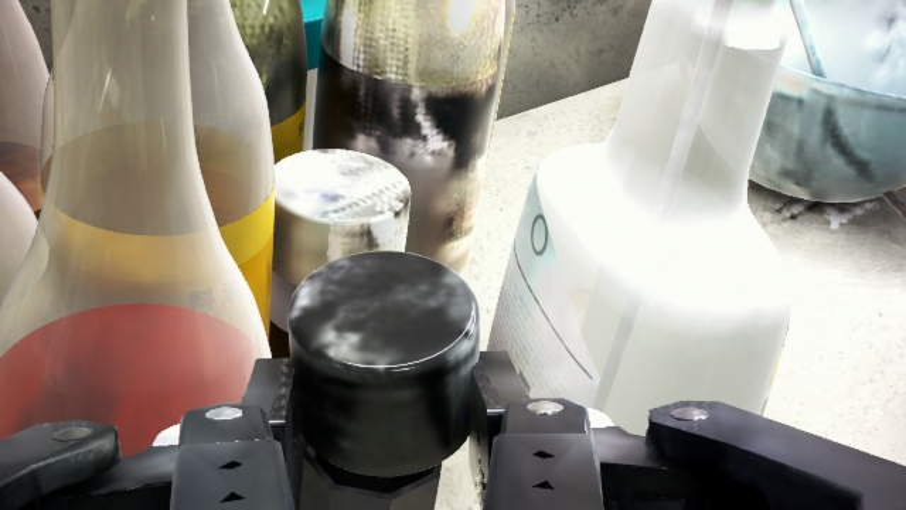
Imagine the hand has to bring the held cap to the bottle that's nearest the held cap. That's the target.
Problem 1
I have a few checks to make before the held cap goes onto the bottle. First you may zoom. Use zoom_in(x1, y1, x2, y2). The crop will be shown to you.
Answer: zoom_in(250, 210, 550, 510)
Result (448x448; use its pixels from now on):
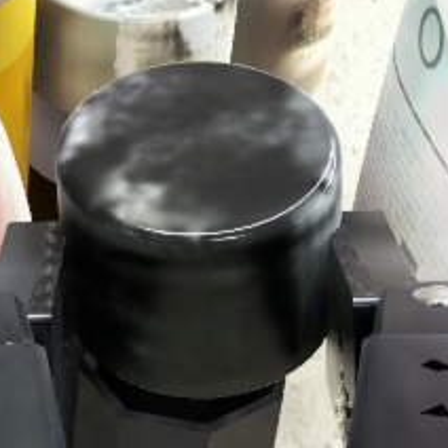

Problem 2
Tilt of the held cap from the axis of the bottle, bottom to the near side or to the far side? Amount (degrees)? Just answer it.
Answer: Far side, 2.8°

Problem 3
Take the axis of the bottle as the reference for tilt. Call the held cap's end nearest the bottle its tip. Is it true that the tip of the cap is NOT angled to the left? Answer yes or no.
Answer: yes

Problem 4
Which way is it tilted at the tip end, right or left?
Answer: right

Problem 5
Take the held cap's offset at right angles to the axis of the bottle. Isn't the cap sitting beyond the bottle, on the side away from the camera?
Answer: Yes
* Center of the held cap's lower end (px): (203, 294)
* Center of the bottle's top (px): (185, 348)
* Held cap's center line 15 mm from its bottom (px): (199, 204)
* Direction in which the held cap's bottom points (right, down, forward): [-0.01, 0.80, 0.60]
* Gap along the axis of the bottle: 8.7 mm
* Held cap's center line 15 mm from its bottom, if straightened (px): (215, 201)
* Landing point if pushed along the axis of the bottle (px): (196, 345)
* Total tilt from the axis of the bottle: 7.3°
